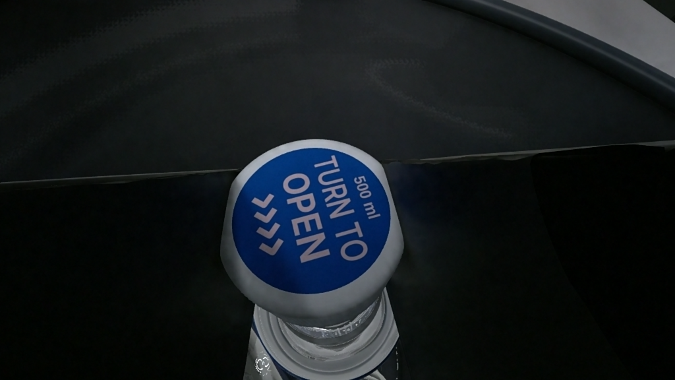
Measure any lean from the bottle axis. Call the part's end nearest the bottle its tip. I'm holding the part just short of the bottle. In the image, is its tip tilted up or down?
Down
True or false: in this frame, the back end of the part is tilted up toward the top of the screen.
True
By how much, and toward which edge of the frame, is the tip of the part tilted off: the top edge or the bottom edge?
3° toward the bottom edge
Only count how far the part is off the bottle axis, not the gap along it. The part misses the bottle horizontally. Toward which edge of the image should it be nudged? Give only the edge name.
right
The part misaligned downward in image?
No
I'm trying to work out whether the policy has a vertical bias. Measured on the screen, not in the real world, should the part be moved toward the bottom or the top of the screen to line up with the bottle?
Bottom
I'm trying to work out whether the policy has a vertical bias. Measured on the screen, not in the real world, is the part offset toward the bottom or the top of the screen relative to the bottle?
Top
